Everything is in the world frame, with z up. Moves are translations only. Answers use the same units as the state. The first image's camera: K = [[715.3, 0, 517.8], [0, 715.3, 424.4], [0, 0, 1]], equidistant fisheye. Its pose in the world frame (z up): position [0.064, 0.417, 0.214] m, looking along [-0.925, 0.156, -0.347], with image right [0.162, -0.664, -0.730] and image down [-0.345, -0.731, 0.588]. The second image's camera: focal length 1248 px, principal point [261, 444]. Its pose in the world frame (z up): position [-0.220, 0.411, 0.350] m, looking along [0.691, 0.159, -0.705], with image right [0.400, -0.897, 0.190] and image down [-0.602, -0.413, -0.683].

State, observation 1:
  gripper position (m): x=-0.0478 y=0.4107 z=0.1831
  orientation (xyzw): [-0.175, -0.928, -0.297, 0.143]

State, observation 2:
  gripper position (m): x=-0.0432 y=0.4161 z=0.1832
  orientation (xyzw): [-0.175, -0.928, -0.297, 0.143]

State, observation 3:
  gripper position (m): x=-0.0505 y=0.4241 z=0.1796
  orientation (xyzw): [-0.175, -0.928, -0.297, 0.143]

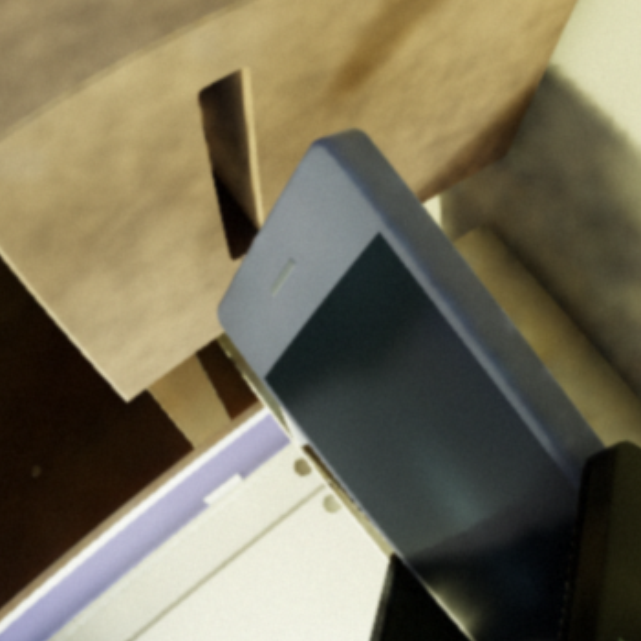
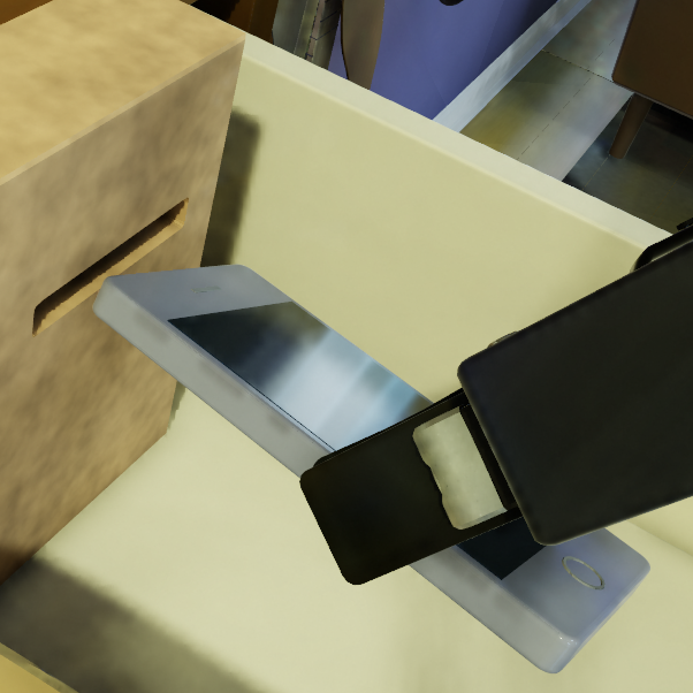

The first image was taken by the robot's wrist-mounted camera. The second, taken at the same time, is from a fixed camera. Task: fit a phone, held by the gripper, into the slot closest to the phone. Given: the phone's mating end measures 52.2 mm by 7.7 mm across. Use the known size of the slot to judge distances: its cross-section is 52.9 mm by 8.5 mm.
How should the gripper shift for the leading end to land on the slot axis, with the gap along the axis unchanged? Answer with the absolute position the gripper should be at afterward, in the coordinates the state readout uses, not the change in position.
x=-0.0526 y=0.4244 z=0.1787
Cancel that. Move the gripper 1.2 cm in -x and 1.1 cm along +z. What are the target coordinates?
x=-0.0625 y=0.4241 z=0.1906
